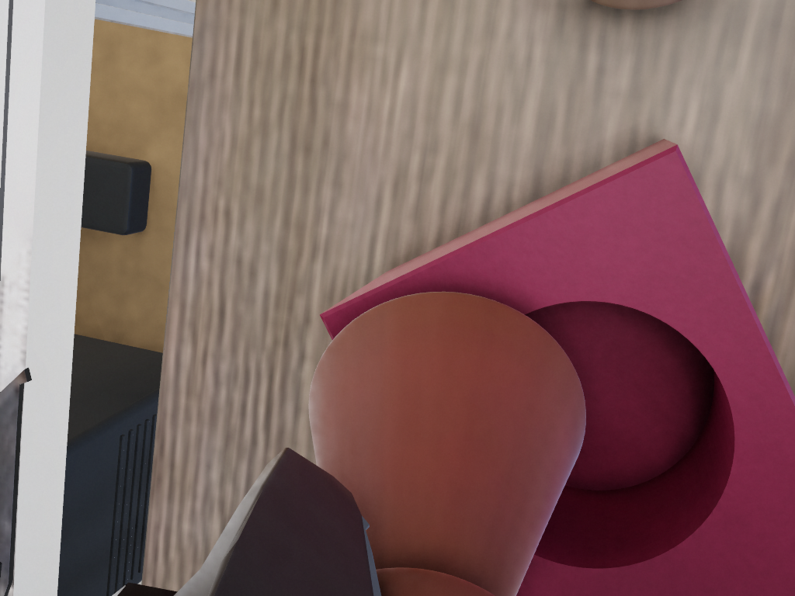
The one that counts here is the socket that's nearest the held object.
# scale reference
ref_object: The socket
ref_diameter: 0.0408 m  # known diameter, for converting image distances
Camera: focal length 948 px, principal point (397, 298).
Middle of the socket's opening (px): (587, 438)
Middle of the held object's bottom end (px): (445, 412)
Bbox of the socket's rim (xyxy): [450, 301, 734, 567]
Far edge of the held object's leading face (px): (409, 516)
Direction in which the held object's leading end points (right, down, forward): [0.11, -0.43, 0.90]
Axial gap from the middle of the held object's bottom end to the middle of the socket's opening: 7.8 mm
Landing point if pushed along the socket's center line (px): (455, 397)
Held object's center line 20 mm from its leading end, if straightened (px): (416, 461)
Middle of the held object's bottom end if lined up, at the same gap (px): (585, 456)
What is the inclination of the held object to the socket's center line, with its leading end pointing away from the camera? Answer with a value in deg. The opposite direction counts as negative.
-12.5
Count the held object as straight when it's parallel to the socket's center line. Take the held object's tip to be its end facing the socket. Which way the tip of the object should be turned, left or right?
It should be turned to the right.
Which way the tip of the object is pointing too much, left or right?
It points too much to the left.
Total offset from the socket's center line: 20.3 mm
